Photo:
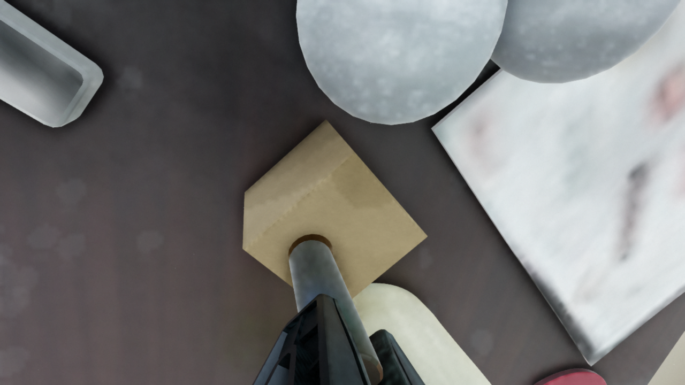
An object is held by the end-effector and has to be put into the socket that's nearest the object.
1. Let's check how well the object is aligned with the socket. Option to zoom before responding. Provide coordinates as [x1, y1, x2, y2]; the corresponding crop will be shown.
[240, 230, 370, 360]
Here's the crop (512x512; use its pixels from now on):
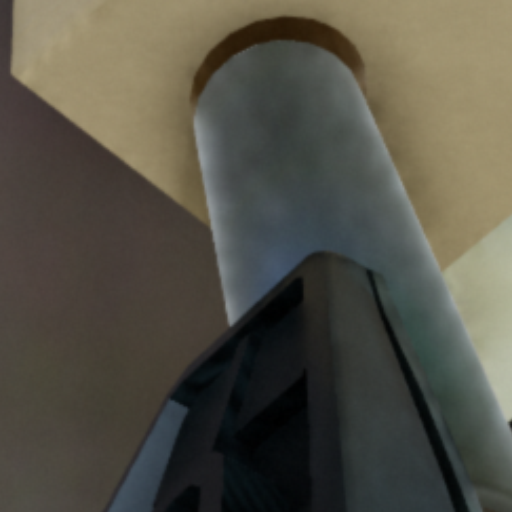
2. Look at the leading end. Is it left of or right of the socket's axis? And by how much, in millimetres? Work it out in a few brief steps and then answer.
Leading end at (278, 114), socket at (279, 93)
Gap along the axis ≈ 2.9 mm
Pushed straight in, it lands at (272, 93)
Its miss has a component of 6.6 px left
Scale that way ≈ 13.02 px/mm
Offset = 6.6 / 13.02 = 0.5 mm
Answer: Left, 0.5 mm
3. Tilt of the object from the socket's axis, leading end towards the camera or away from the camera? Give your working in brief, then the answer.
If it were straight, the object would be seen about 35° from end-on
It's seen about 28° from end-on
Its rear end leans 35 - 28 = 7° towards the camera, so its leading end points away from the camera
Answer: Away
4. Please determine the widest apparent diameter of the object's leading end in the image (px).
170 px
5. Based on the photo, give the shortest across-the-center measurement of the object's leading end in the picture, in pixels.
149 px
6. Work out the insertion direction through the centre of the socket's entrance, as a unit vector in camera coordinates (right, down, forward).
[-0.23, -0.40, 0.89]
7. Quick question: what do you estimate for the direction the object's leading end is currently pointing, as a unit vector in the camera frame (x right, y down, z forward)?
[-0.22, -0.28, 0.93]
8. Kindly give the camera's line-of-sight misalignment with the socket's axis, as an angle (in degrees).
35°
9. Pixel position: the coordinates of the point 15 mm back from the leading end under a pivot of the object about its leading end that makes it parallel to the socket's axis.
(312, 242)
